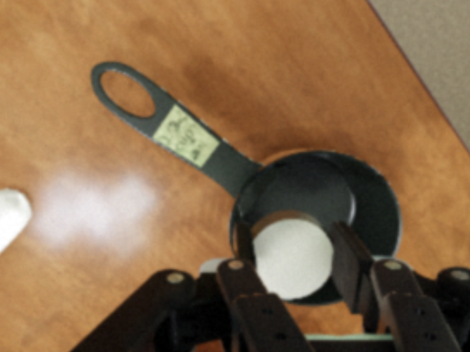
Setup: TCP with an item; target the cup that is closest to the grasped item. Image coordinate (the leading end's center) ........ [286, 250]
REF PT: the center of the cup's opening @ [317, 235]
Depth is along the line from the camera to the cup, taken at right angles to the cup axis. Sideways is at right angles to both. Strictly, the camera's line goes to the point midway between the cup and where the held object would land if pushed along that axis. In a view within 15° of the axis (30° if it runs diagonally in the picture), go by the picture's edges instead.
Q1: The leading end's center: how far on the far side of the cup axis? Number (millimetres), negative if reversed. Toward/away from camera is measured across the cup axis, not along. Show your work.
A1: Leading end at [286, 250], cup at [317, 235]
Gap along the axis ≈ 18.2 mm
Pushed straight in, it lands at [278, 233]
Its miss has a component of 19.7 px to the near side
Scale that way ≈ 1.79 px/mm
Offset = 19.7 / 1.79 = 11.0 mm
Answer: -11.0

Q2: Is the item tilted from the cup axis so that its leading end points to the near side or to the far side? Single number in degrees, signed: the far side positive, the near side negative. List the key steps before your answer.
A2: Leading end at [286, 250]
10 mm back along its center line: [290, 259]
If it were straight, that would be at [291, 262]
The difference has a component of 2.6 px to the near side
At about 2.04 px/mm, that's 2.6 / 2.04 = 1.3 mm
Its rear end leans asin(1.3 / 10) = 7° that way, so its leading end points to the far side
Answer: 7

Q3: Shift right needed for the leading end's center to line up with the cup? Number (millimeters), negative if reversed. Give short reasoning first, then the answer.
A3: Leading end at [286, 250], cup at [317, 235]
Gap along the axis ≈ 18.2 mm
Pushed straight in, it lands at [278, 233]
Its miss has a component of 32.8 px left
Scale that way ≈ 2.06 px/mm
Offset = 32.8 / 2.06 = 15.9 mm
Answer: 15.9
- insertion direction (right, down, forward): [-0.07, -0.40, 0.92]
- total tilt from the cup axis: 7°
